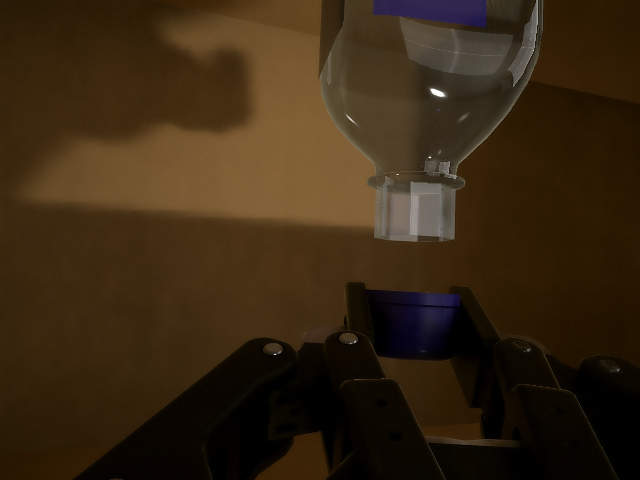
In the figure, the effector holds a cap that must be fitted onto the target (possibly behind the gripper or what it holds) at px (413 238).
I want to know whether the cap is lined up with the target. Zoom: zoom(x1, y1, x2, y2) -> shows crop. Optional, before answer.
zoom(300, 210, 500, 410)
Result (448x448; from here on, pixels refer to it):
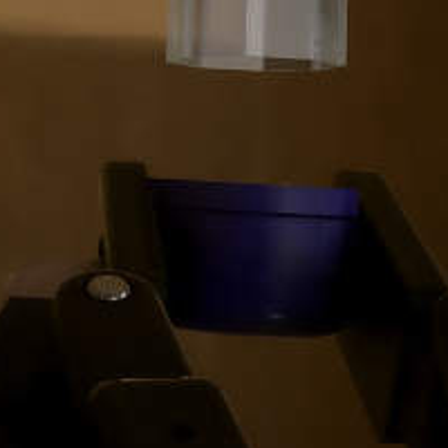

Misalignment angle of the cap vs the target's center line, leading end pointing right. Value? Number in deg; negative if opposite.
1

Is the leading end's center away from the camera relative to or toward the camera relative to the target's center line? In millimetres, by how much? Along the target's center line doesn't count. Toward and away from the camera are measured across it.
Can't tell exactly from this view: probably between 12.0 mm toward and 4.0 mm away. A closer look or another angle would help.

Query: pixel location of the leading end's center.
(247, 183)

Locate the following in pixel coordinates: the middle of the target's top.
(253, 64)

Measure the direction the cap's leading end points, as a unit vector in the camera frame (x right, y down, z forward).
[0.06, -0.99, 0.09]

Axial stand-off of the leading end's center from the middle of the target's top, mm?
17.3 mm

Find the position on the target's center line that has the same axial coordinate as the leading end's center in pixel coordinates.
(250, 183)

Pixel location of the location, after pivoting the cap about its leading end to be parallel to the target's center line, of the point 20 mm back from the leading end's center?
(243, 325)
